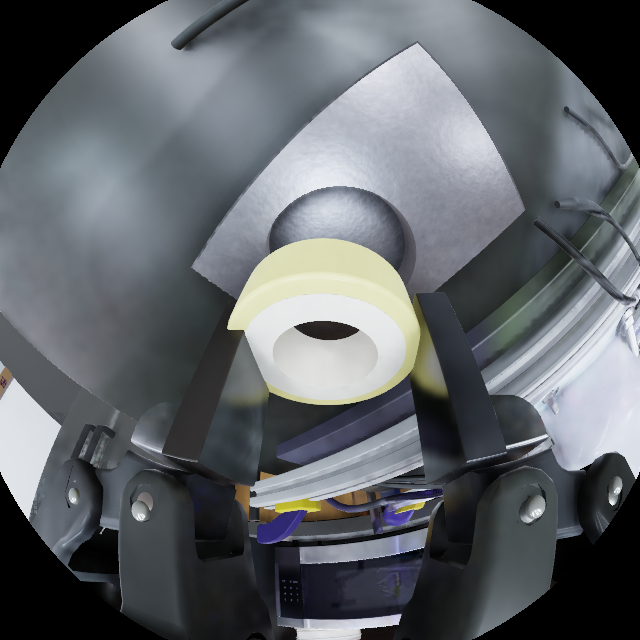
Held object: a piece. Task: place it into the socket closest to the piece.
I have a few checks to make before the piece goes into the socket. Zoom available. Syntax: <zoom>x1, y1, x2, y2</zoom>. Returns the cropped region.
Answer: <zoom>160, 100, 520, 460</zoom>
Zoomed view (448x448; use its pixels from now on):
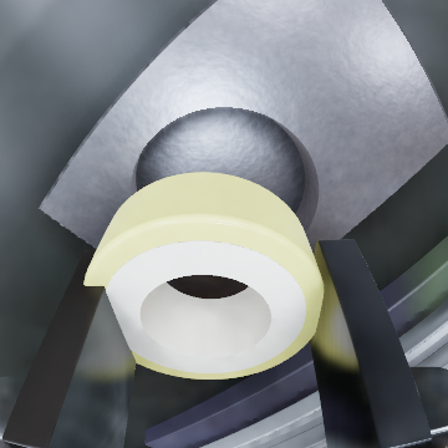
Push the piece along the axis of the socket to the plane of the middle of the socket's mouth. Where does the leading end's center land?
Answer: [204, 232]
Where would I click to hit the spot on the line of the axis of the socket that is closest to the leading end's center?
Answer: [238, 224]
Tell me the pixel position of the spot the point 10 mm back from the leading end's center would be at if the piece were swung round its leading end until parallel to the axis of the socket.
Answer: [213, 293]
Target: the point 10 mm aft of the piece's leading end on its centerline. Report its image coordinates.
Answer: [209, 295]
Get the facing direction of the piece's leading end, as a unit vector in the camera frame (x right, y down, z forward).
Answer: [0.01, -0.63, 0.77]
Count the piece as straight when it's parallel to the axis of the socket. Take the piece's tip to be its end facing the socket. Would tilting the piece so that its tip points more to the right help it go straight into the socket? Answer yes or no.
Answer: no
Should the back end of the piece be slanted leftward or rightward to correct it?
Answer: It should be slanted rightward.
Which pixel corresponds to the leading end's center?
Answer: [208, 262]
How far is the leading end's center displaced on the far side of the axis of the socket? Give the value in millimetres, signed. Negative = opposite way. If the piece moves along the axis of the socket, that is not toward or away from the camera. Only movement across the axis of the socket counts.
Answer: 7.1
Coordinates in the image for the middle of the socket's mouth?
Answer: [229, 198]
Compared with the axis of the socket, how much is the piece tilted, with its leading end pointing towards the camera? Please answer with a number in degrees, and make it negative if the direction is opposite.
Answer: 1
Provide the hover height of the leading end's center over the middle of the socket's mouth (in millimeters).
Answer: 12.8
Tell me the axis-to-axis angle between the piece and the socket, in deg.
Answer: 4
